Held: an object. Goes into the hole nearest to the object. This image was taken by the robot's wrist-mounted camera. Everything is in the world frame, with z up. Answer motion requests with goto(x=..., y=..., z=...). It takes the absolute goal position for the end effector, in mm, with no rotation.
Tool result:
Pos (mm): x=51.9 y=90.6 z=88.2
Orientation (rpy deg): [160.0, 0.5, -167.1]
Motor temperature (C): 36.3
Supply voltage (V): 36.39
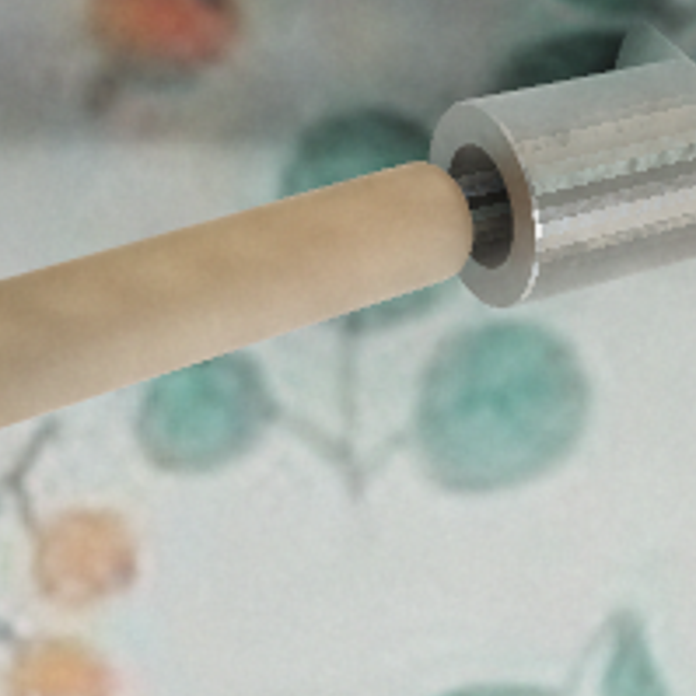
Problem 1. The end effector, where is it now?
x=51.9 y=90.6 z=88.2

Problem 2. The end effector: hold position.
goto(x=51.9, y=90.6, z=88.2)
